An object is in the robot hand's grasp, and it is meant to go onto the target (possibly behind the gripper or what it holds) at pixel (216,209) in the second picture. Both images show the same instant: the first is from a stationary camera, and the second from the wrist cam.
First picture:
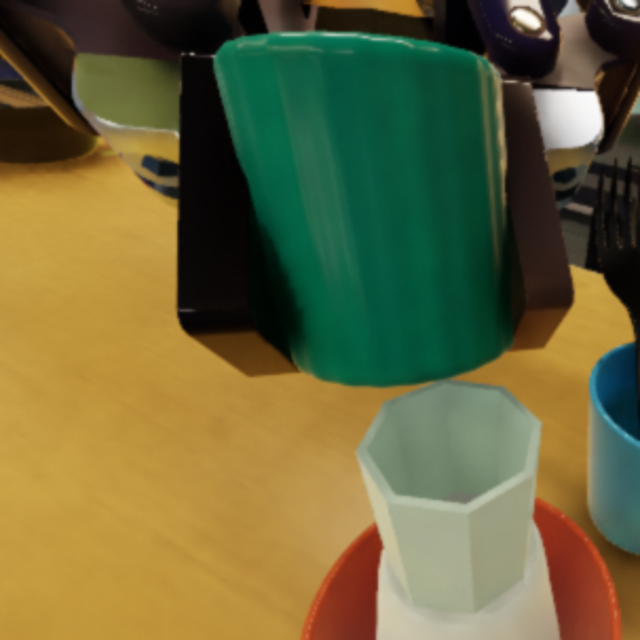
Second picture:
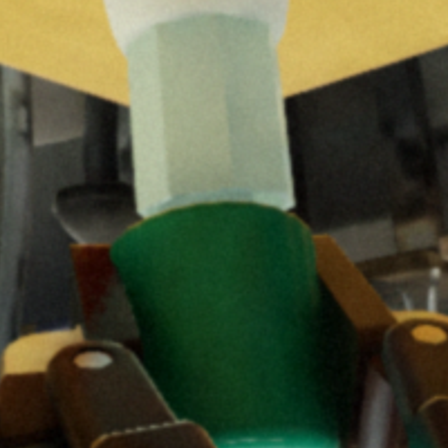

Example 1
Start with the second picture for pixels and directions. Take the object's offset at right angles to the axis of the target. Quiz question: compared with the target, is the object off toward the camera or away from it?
Toward it
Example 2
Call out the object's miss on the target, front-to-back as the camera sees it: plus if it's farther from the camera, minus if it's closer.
-13.3 mm
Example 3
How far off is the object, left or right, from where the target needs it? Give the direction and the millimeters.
1.9 mm left
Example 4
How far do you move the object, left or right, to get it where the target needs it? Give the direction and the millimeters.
1.9 mm right
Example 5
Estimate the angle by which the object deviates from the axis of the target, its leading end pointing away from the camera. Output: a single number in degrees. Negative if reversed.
+15
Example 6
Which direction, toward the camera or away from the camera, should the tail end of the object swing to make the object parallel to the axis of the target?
Away
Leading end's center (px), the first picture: (412,344)
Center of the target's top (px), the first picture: (453,436)
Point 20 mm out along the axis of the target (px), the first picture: (446,331)
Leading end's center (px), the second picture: (209,247)
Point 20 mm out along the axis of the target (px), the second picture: (226,319)
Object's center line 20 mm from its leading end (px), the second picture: (221,360)
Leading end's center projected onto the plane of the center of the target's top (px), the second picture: (204,192)
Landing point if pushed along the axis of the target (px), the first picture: (418,388)
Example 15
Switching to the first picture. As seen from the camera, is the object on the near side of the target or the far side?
far
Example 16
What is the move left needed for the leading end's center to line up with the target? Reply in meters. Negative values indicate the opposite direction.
-0.0049
